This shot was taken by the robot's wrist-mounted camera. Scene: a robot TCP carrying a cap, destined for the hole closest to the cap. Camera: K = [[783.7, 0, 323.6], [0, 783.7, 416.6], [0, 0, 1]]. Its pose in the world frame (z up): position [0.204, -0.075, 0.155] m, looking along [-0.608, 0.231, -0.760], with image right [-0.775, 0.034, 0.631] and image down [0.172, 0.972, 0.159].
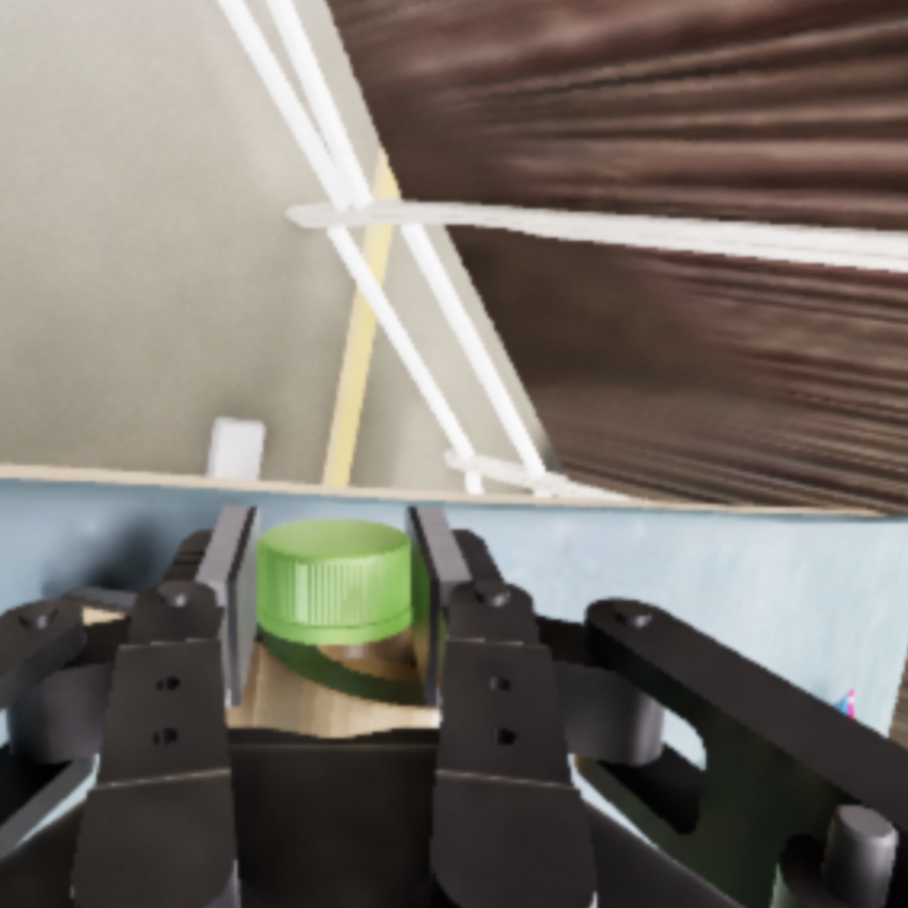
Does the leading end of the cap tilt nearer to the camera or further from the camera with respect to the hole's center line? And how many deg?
Further, 1 deg
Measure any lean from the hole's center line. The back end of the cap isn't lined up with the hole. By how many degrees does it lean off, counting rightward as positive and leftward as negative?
-7°
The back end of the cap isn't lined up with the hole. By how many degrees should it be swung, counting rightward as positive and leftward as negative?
+7°
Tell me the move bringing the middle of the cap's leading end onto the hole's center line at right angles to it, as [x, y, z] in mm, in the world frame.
[-9.3, 1.9, 7.2]
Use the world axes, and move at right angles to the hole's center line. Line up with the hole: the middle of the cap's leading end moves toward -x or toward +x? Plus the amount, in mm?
-x, 9.3 mm
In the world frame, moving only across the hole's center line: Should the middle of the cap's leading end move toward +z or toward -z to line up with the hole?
+z
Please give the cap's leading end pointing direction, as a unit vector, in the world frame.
[0.10, 0.99, 0.08]
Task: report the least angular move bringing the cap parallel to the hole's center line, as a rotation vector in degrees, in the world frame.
[-5, 1, -6]
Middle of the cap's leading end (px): (334, 614)
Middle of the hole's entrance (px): (391, 645)
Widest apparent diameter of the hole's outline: 159 px
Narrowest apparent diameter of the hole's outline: 61 px
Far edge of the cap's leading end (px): (340, 589)
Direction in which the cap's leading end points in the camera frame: [0.01, 0.99, 0.11]
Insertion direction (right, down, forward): [-0.12, 0.99, 0.11]
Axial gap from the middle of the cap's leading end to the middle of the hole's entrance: 5.1 mm
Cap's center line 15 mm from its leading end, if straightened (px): (344, 540)
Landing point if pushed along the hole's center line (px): (331, 639)
